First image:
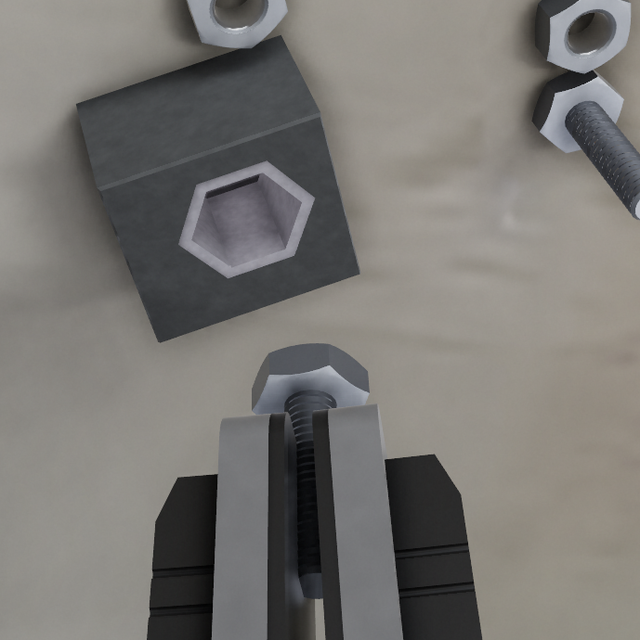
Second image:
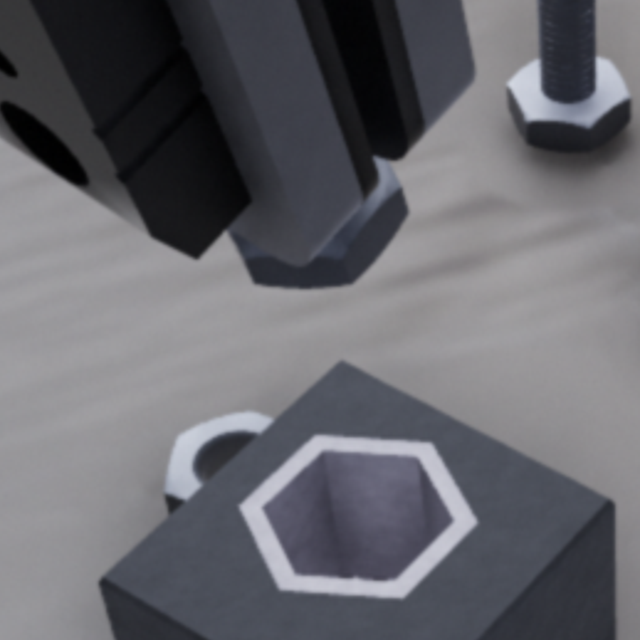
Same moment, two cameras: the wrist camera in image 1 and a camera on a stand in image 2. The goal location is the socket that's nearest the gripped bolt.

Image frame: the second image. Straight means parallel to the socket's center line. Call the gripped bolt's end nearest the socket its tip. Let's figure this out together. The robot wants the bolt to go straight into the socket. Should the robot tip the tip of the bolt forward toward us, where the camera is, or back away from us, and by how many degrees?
Forward toward us, 13 degrees.
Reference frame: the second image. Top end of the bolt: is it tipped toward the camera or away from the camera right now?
toward
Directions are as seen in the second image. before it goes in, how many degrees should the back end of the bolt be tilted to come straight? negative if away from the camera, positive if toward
-13°
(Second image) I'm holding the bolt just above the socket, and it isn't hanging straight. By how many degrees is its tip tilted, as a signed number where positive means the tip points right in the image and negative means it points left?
7°
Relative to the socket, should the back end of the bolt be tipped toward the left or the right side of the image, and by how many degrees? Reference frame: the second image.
Toward the right side, 7 degrees
